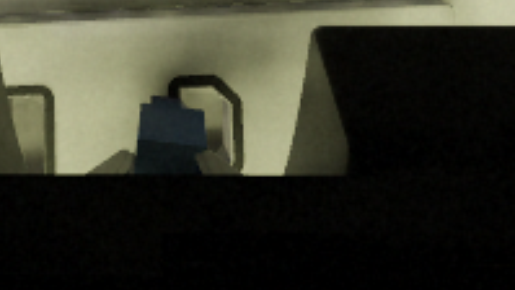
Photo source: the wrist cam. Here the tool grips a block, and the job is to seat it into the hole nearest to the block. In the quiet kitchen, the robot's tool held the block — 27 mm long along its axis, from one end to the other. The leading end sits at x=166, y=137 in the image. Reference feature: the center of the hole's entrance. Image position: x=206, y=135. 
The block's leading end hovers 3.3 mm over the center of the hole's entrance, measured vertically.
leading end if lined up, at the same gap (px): x=208, y=140
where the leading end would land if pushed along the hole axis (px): x=165, y=132
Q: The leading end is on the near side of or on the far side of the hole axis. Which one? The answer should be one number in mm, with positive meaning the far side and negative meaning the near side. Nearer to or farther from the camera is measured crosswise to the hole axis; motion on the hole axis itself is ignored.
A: -3.0
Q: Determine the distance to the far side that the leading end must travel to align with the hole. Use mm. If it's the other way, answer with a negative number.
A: 3.0
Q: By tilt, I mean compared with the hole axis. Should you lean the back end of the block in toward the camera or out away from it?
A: toward
